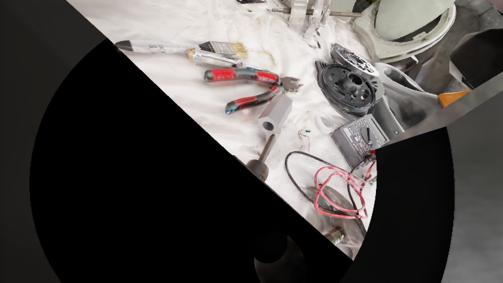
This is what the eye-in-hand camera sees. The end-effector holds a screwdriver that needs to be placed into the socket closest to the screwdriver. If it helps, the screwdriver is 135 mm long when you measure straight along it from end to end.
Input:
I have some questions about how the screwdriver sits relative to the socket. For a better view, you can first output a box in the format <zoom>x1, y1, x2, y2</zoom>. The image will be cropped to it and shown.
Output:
<zoom>220, 90, 320, 190</zoom>
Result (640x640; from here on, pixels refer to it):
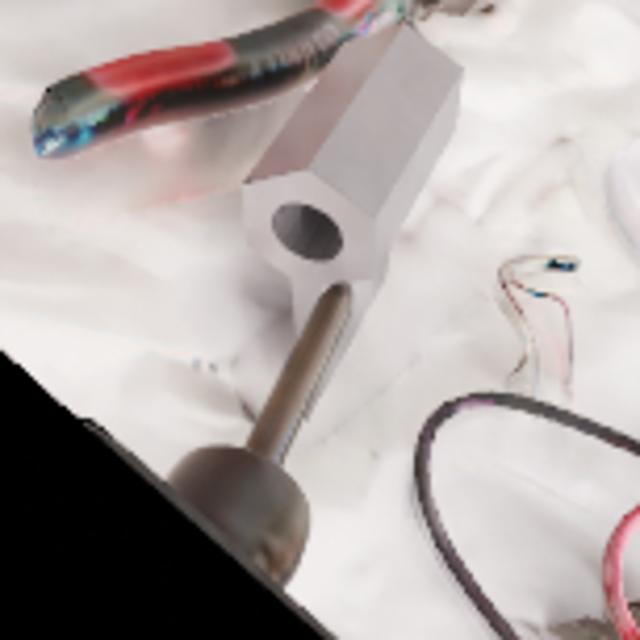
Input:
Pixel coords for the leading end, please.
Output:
(345, 284)
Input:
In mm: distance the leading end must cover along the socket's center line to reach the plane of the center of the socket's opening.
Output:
1.6 mm
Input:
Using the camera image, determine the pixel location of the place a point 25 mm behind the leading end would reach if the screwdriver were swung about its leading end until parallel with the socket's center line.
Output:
(284, 390)
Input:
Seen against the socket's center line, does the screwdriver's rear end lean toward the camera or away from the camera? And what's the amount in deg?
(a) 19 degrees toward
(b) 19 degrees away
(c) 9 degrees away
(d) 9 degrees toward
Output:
d
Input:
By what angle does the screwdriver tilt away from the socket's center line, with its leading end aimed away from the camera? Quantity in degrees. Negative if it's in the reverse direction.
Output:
9
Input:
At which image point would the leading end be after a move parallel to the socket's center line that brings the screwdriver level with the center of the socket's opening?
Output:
(349, 278)
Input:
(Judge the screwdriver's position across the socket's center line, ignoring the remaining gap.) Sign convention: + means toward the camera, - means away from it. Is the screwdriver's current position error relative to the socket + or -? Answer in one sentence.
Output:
The error is -.
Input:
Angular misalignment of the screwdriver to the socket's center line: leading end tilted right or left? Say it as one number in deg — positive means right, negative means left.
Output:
-1
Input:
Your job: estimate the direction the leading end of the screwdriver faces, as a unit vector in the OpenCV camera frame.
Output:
[0.38, -0.58, 0.73]
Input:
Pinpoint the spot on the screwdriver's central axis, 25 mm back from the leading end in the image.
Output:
(297, 377)
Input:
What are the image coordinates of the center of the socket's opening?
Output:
(306, 232)
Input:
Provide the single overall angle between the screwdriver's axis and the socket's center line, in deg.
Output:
9
